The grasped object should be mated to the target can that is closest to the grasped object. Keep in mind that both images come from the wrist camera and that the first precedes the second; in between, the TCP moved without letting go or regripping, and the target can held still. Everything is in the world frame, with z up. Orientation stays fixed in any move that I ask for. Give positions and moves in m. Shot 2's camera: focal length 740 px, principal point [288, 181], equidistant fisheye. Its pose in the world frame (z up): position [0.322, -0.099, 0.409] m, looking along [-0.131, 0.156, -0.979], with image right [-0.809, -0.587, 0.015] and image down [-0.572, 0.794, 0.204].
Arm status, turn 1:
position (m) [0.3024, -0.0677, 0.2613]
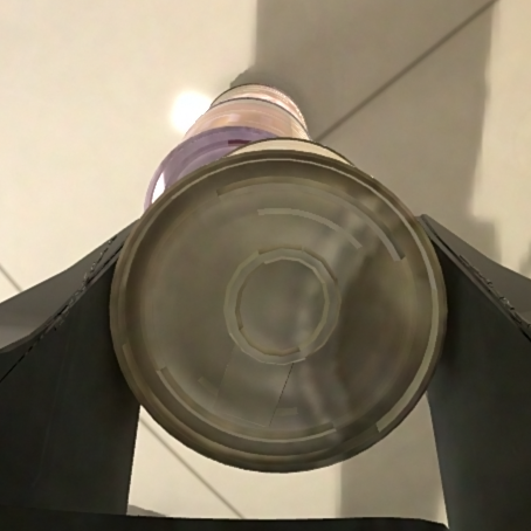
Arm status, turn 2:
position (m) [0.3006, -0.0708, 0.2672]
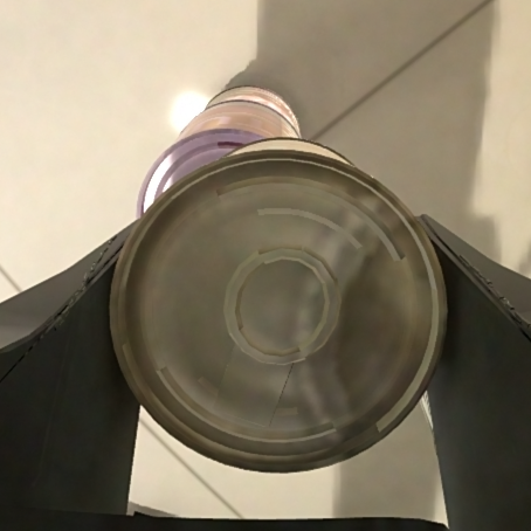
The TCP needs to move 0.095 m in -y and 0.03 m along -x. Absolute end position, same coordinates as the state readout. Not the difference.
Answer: [0.2706, -0.1658, 0.2672]
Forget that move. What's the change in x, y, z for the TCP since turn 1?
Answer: [-0.0018, -0.0031, 0.0059]
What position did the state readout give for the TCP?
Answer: [0.3006, -0.0708, 0.2672]
